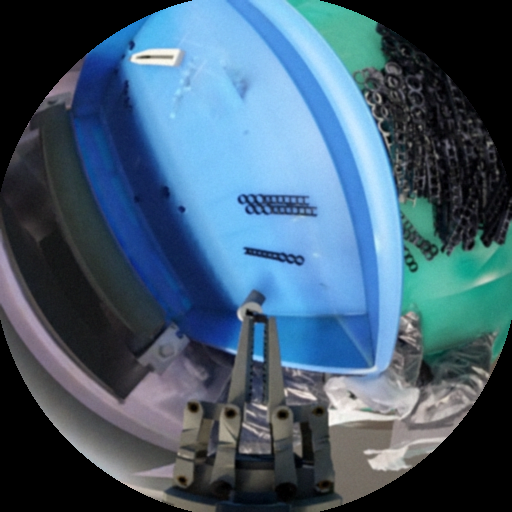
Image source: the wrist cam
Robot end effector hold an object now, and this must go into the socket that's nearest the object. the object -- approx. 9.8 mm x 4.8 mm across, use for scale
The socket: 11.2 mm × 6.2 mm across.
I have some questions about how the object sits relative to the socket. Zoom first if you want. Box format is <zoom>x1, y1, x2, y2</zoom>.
<zoom>200, 260, 300, 360</zoom>
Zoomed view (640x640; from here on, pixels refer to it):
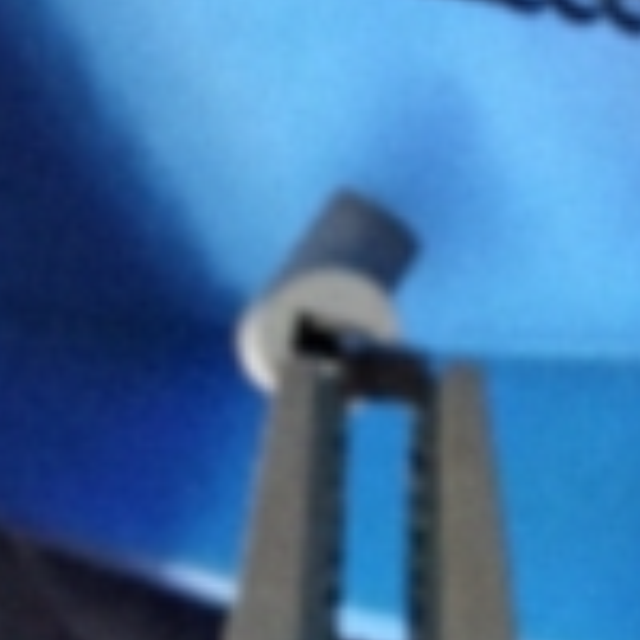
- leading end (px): x=380, y=356
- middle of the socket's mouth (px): x=331, y=341
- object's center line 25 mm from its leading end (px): x=380, y=361
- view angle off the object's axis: 2 degrees
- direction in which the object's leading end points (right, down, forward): [0.02, 0.30, 0.95]
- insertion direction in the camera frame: [-0.16, 0.30, 0.94]
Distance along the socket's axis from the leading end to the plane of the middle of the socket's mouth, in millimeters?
Can't tell exactly when looking along the axis: roughly 11 to 30 mm. A side view would settle it.
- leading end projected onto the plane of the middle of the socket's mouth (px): x=357, y=353
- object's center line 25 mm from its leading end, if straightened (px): x=417, y=361
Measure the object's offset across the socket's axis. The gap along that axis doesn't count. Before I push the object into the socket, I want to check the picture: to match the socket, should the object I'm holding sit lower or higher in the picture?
higher
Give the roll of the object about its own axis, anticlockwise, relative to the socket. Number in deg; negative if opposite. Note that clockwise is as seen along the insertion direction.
9
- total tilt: 10 degrees
